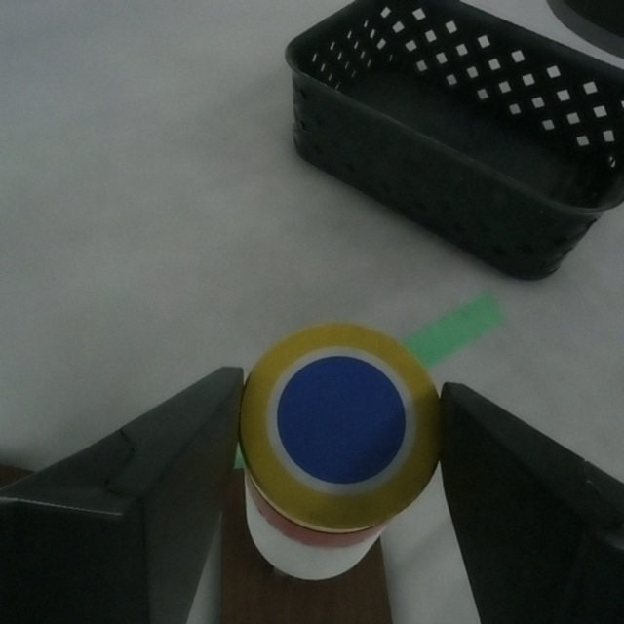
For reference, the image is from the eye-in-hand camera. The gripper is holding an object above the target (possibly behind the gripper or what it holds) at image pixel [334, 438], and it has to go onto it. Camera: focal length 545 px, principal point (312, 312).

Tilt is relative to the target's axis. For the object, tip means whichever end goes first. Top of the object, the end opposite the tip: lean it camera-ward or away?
Away

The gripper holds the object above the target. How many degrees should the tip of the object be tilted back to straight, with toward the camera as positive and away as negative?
+11°

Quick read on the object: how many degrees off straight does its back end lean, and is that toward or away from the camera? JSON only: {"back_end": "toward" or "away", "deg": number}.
{"back_end": "toward", "deg": 11}
